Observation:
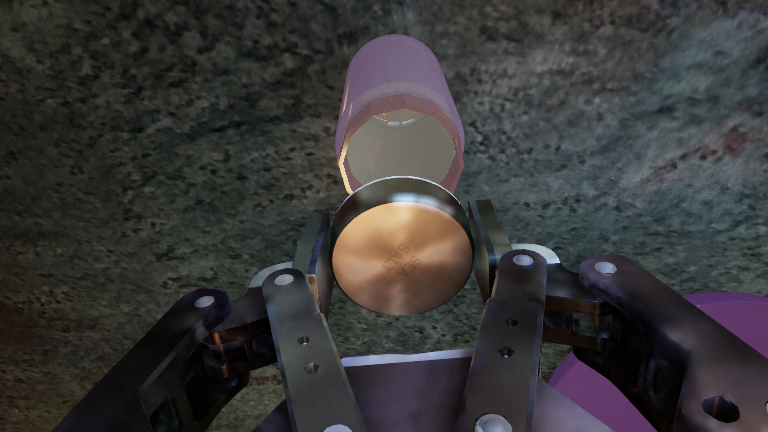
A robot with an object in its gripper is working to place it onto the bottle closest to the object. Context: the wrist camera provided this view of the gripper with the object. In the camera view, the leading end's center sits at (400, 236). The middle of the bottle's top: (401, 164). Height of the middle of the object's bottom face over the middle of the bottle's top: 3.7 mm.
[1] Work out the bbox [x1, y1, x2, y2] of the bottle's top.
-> [340, 105, 463, 218]
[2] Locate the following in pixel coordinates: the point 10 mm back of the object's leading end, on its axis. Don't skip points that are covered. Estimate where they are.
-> (401, 254)
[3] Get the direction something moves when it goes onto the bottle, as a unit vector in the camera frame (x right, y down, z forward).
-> [-0.01, -0.50, 0.87]
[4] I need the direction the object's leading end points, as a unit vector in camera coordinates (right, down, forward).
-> [-0.03, -0.52, 0.85]
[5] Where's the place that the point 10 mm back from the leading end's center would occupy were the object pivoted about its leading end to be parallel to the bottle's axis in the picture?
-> (401, 253)
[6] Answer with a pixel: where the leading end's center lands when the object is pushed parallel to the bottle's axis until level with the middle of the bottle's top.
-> (399, 230)
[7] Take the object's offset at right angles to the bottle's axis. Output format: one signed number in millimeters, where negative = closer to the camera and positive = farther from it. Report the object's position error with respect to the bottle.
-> 23.7
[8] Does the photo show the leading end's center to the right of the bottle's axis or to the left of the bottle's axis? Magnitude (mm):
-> 2.2 mm left
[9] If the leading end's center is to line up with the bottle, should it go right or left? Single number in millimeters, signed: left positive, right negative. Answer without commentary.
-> -2.2
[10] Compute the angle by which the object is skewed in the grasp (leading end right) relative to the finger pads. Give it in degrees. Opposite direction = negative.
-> -1
